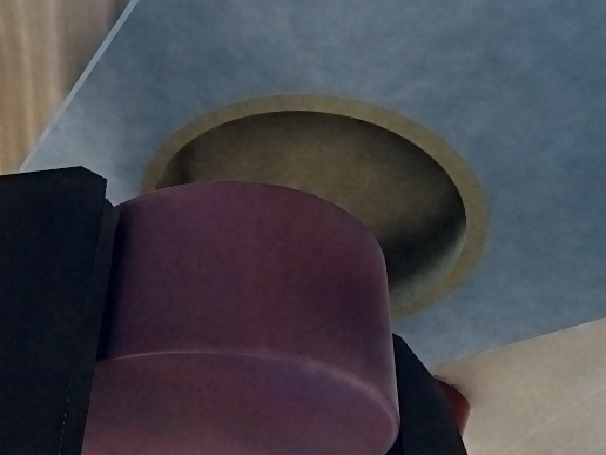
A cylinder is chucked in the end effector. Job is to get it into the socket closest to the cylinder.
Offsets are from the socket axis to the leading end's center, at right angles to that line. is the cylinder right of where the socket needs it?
no
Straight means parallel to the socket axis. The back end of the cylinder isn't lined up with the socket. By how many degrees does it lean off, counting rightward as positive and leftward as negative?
+13.7°
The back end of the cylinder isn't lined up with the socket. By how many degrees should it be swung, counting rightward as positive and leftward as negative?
-13.7°
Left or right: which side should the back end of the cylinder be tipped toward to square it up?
Left
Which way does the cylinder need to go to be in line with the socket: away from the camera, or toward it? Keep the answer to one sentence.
It needs to go away from the camera.
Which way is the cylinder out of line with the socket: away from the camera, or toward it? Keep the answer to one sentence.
It is out of line toward the camera.
